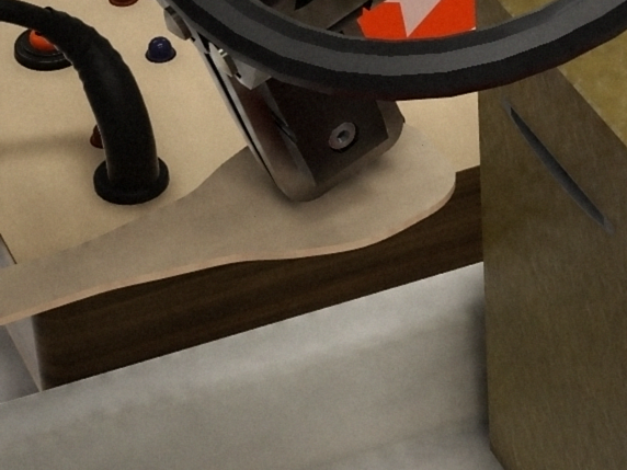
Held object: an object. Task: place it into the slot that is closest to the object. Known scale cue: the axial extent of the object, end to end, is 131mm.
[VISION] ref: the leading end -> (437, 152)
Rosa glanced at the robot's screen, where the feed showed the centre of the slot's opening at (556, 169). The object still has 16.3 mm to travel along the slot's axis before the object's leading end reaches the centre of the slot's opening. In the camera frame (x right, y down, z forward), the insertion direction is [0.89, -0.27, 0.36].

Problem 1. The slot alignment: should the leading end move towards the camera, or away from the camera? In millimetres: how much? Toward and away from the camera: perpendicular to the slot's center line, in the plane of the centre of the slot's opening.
towards, 5 mm

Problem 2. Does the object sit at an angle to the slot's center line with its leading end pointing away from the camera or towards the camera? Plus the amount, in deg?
away, 4°

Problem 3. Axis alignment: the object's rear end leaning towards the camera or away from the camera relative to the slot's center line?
towards
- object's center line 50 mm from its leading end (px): (141, 246)
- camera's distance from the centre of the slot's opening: 47.7 cm
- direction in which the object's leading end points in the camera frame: [0.86, -0.27, 0.42]
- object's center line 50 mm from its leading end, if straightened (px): (134, 245)
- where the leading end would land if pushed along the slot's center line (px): (531, 123)
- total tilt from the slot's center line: 4°
